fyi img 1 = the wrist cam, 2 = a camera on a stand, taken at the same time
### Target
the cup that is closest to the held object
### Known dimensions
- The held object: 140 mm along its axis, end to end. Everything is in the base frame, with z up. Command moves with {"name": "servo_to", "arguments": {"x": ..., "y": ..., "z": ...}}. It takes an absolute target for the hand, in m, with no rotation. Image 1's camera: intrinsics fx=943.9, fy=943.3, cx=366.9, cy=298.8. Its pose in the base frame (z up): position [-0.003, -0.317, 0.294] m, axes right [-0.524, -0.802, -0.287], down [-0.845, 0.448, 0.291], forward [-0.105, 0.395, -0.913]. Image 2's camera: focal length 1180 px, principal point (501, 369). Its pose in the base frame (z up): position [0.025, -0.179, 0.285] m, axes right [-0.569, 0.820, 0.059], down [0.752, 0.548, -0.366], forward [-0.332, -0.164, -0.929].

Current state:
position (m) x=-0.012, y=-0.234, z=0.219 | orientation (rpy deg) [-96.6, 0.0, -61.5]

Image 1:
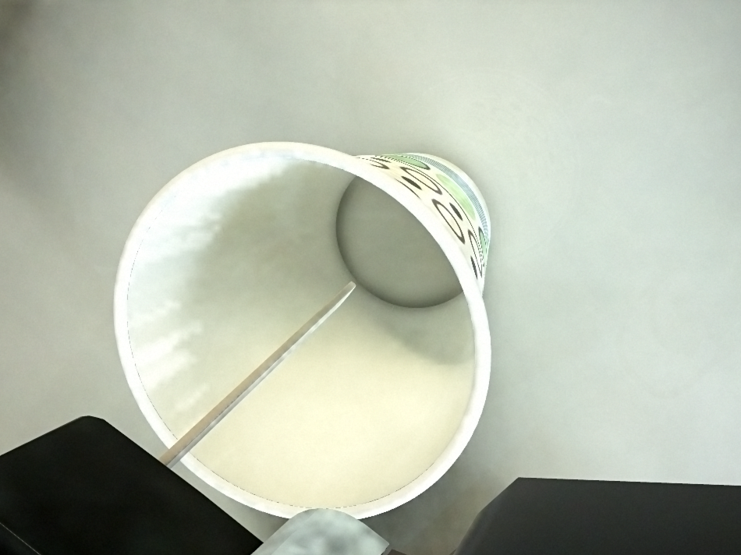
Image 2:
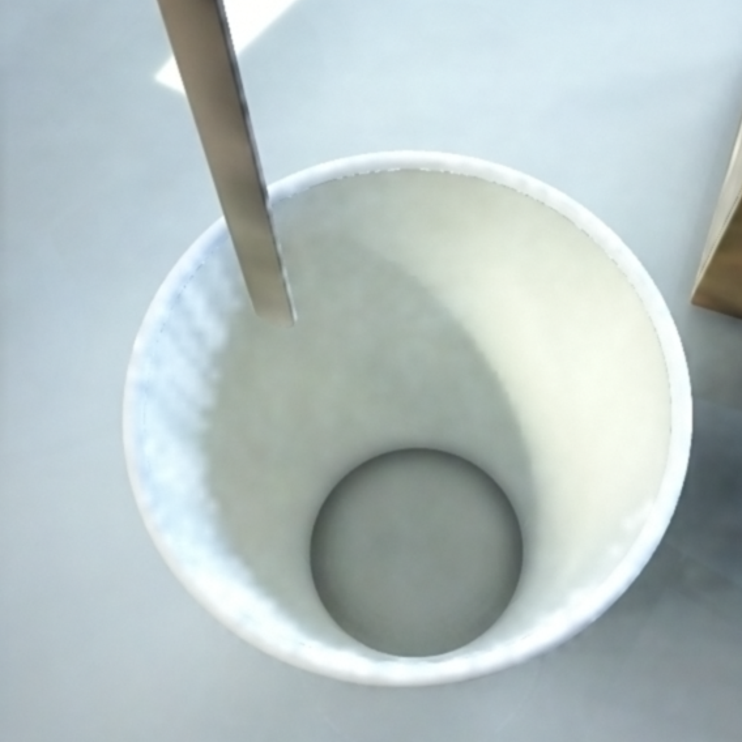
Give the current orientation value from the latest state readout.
[-96.6, 0.0, -61.5]
